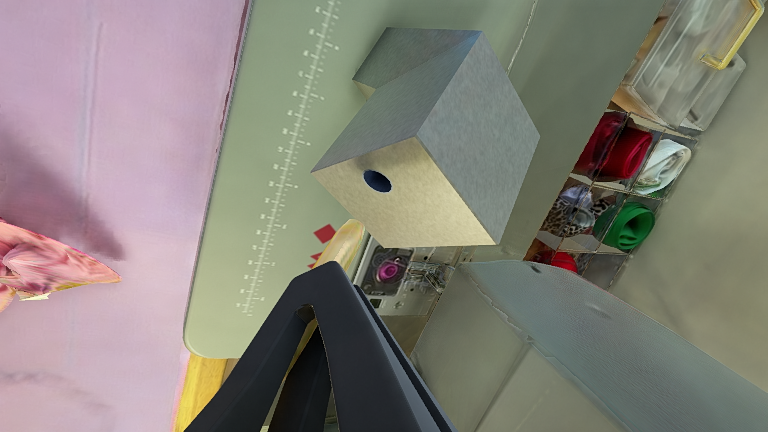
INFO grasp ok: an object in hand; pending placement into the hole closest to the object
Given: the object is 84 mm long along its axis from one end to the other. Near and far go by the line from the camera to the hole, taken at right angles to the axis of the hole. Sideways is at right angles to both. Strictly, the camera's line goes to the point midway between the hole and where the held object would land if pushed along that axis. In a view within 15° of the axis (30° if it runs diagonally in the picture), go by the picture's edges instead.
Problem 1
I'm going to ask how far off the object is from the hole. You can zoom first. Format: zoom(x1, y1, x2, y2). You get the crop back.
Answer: zoom(300, 140, 440, 280)
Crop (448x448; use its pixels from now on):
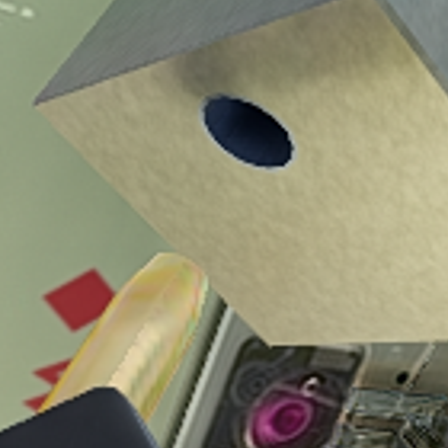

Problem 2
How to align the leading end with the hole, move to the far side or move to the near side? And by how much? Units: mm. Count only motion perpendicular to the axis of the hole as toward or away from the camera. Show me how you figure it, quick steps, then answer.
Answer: Leading end at [185, 265], hole at [247, 133]
Gap along the axis ≈ 14.6 mm
Pushed straight in, it lands at [251, 162]
Its miss has a component of 22.0 px to the far side
Scale that way ≈ 5.06 px/mm
Offset = 22.0 / 5.06 = 4.3 mm
=> 4.3 mm to the near side

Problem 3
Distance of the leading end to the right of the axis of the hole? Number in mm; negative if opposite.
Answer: 2.0
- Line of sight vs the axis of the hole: 57°
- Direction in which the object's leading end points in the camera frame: [0.42, -0.74, 0.53]
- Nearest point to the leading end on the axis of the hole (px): [178, 238]
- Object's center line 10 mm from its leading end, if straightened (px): [134, 344]
